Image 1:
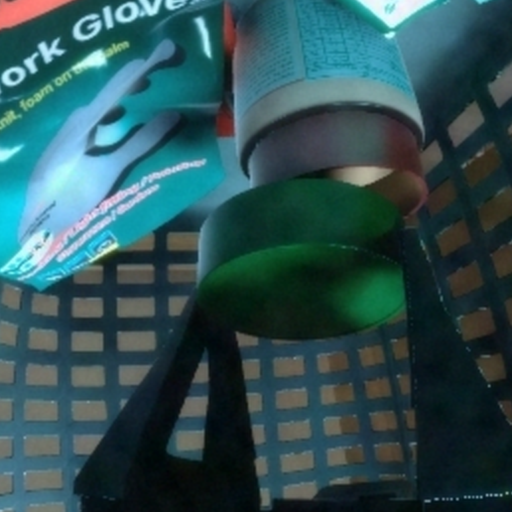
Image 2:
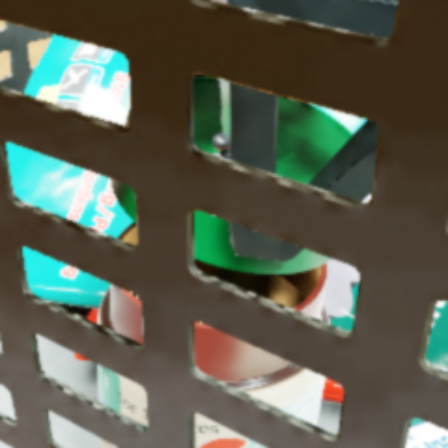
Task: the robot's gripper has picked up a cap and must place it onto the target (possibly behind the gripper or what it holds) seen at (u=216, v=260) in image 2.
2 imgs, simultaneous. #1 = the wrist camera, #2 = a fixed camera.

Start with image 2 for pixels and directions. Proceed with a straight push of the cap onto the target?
No. Tilt the cap's back end 13 degrees left, pivoting on its leading end. Shift the cap 1.8 mm left and 13.8 mm towards the camera. Then guide it straight on.
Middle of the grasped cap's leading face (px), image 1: (303, 245)
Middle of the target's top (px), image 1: (341, 208)
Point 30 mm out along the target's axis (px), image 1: (354, 295)
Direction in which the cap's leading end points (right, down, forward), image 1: [-0.03, -0.86, 0.52]
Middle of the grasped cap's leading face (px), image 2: (227, 198)
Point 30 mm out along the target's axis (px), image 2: (222, 167)
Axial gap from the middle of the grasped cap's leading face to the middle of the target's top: 11.6 mm
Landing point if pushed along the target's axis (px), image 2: (224, 232)
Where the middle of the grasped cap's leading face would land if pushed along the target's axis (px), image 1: (299, 213)

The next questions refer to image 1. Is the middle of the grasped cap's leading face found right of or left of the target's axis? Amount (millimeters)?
13.9 mm left
